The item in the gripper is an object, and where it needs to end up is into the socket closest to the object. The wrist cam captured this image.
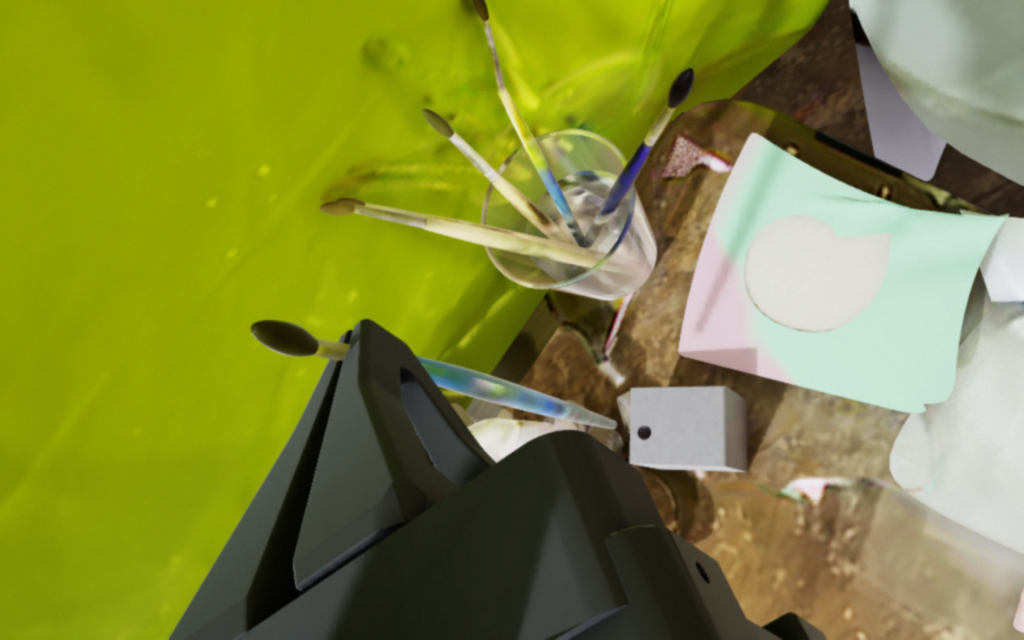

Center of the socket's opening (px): (644,432)
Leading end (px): (612,424)
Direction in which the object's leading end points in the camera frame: [0.44, 0.21, 0.87]
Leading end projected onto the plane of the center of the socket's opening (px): (636,432)
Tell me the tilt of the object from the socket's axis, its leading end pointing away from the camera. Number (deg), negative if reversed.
1
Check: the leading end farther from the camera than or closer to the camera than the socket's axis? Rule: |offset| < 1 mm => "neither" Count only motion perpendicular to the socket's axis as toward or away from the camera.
Farther
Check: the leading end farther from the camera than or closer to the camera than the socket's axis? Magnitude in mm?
3.2 mm farther
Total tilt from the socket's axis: 1°
